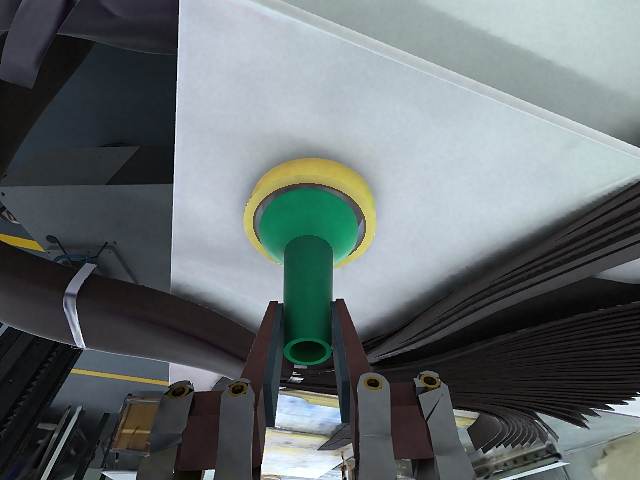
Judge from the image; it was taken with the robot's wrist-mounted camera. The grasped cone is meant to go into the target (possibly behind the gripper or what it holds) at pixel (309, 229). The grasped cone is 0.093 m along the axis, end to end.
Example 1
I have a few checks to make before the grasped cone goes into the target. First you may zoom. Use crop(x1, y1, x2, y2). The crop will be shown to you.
crop(150, 80, 470, 400)
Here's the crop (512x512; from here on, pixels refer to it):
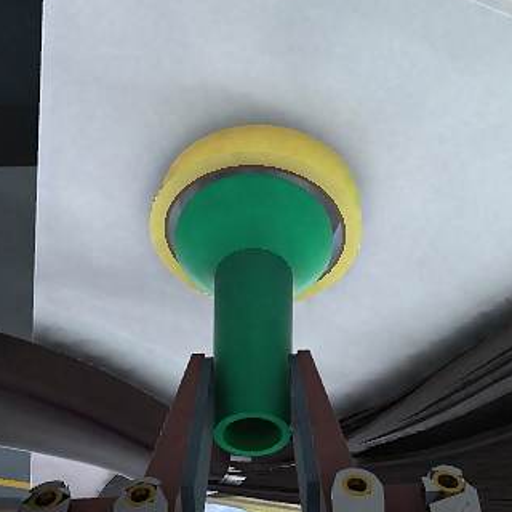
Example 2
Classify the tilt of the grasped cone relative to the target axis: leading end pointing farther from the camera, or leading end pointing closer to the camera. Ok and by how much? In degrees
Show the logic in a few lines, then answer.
If it were straight, the grasped cone would be seen about 42° from end-on
It's seen about 37° from end-on
Its tail end leans 42 - 37 = 5° closer to the camera, so its leading end points farther from the camera
Answer: 5 degrees farther
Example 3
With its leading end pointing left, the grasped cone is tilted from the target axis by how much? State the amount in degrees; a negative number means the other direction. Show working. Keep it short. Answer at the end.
Leading end at (253, 243)
50 mm back along its center line: (252, 325)
If it were straight, that would be at (248, 333)
The difference has a component of 3.4 px right
At about 2.74 px/mm, that's 3.4 / 2.74 = 1.2 mm
Its tail end leans asin(1.2 / 50) = 1° that way, so its leading end points left
Answer: 1
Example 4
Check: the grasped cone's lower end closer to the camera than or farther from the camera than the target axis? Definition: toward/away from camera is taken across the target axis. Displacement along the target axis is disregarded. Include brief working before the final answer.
Leading end at (253, 243), target at (255, 239)
Gap along the axis ≈ 7.7 mm
Pushed straight in, it lands at (254, 232)
Its miss has a component of 7.5 px closer to the camera
Scale that way ≈ 1.67 px/mm
Offset = 7.5 / 1.67 = 4.5 mm
Answer: Closer
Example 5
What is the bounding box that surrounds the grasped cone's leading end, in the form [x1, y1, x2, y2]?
[174, 173, 332, 300]
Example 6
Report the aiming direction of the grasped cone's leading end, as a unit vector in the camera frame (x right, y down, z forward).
[-0.02, -0.62, 0.79]
